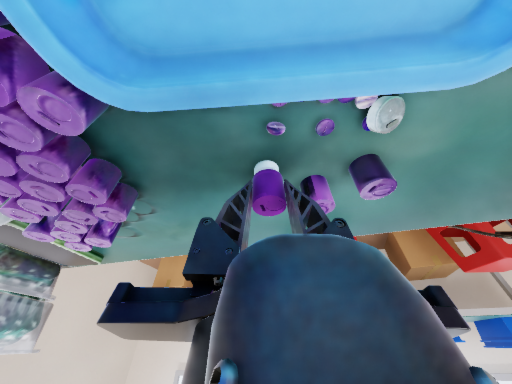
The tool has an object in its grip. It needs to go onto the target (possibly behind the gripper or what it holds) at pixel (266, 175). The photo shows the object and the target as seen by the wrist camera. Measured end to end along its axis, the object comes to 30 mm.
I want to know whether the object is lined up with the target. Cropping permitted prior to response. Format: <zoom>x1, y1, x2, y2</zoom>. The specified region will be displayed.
<zoom>210, 120, 310, 220</zoom>
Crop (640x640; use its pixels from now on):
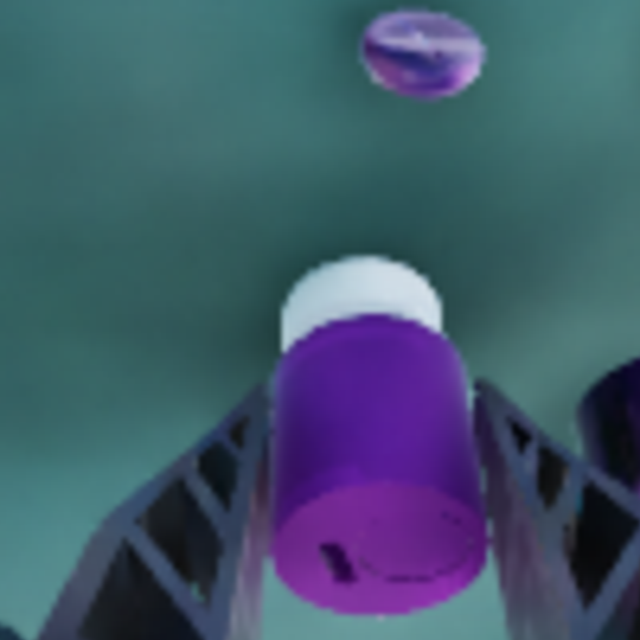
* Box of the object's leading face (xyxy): [272, 312, 465, 451]

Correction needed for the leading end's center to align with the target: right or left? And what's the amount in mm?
0.4 mm left
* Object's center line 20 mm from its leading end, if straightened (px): [376, 497]
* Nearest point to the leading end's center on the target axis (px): [364, 374]
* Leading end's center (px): [368, 385]
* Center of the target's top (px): [363, 356]

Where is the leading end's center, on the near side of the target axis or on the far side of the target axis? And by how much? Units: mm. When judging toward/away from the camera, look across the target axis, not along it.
2.5 mm to the far side
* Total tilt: 2°
